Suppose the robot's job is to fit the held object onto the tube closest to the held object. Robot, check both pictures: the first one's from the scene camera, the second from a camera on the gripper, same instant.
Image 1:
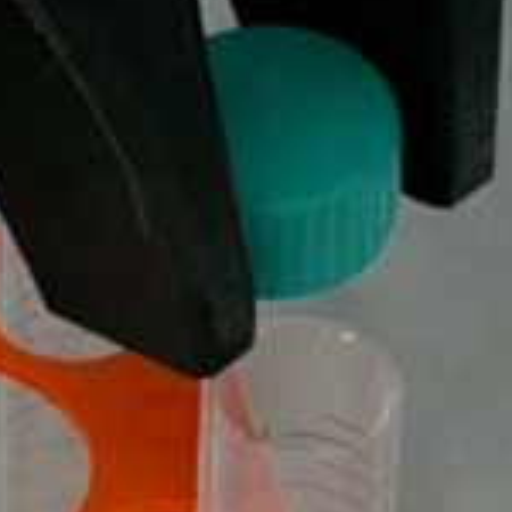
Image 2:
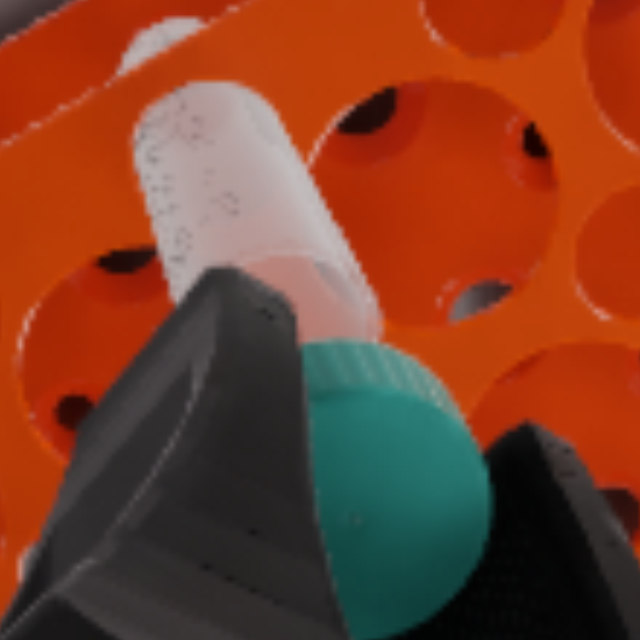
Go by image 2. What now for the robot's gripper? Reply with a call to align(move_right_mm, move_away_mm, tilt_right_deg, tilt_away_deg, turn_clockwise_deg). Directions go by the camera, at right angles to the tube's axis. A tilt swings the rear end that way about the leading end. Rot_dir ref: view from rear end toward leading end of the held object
align(0.2, -3.7, -1, 0, 0)
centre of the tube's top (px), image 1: [302, 388]
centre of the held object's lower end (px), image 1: [265, 206]
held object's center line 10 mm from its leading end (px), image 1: [268, 118]
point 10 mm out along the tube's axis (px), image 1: [306, 303]
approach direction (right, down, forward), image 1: [-0.03, 0.67, 0.74]
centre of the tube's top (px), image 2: [284, 335]
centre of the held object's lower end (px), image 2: [331, 466]
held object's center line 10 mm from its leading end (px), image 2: [354, 518]
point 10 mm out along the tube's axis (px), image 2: [300, 376]
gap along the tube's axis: 21.0 mm
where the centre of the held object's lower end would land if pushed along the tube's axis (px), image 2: [296, 373]
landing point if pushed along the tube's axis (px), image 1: [258, 388]
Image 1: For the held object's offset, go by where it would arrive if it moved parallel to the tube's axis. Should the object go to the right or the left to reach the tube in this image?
The right
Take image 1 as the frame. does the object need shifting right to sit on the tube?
yes
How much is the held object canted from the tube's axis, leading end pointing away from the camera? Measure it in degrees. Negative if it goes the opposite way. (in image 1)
1
